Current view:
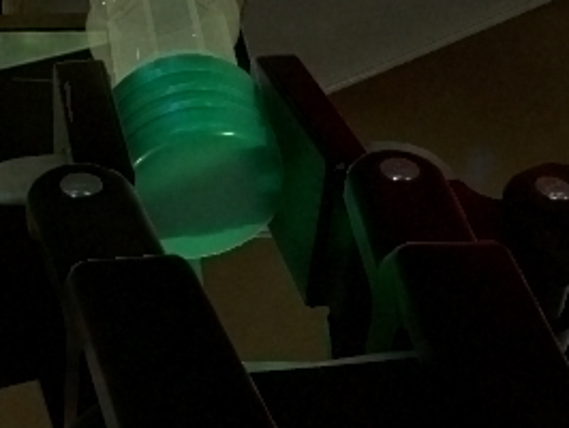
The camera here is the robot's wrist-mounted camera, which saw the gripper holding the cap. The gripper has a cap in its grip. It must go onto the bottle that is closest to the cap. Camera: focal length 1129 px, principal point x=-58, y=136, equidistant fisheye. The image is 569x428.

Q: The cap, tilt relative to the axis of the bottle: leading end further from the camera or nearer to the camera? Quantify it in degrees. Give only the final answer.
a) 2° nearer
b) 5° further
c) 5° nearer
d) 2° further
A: b

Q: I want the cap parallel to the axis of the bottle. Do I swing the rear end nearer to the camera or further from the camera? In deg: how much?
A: Further, 5°

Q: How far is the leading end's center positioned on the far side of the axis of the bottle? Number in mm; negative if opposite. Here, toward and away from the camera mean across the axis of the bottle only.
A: 0.2

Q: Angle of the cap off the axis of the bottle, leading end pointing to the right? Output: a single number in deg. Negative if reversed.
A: -2

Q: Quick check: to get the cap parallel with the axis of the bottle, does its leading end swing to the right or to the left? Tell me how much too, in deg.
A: Right, 2°
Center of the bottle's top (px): x=177, y=96
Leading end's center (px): x=180, y=119
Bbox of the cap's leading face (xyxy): [96, 50, 264, 182]
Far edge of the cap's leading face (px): x=192, y=180
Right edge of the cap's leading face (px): x=264, y=101
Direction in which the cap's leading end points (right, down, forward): [0.01, -0.65, 0.76]
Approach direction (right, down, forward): [0.02, -0.71, 0.70]
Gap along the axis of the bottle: 4.7 mm
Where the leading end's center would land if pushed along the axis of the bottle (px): x=176, y=98
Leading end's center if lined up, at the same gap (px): x=181, y=118
